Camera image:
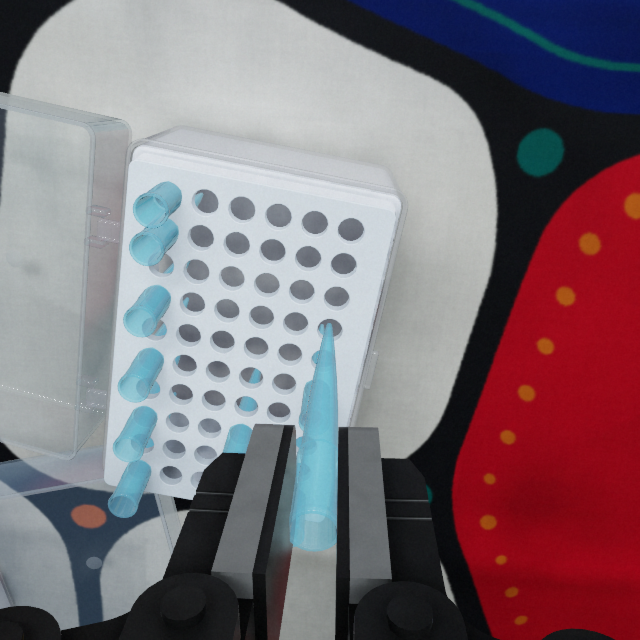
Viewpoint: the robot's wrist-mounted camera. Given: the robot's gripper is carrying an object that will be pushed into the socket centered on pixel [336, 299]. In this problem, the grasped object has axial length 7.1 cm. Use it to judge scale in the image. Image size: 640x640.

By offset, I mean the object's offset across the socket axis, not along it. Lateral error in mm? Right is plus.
-1.6 mm
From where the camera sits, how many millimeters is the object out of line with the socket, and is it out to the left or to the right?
1.6 mm, to the left
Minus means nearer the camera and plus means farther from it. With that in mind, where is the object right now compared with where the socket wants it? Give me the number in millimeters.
-3.7 mm
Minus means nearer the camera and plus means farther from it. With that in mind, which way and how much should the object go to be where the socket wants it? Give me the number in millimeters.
+3.7 mm
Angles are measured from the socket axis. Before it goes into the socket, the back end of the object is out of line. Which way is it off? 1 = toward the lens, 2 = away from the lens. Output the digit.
2
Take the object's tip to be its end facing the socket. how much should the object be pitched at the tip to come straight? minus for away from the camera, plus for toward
-6°
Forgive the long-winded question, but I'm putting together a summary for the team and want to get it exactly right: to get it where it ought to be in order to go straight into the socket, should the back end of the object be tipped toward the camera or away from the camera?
Toward
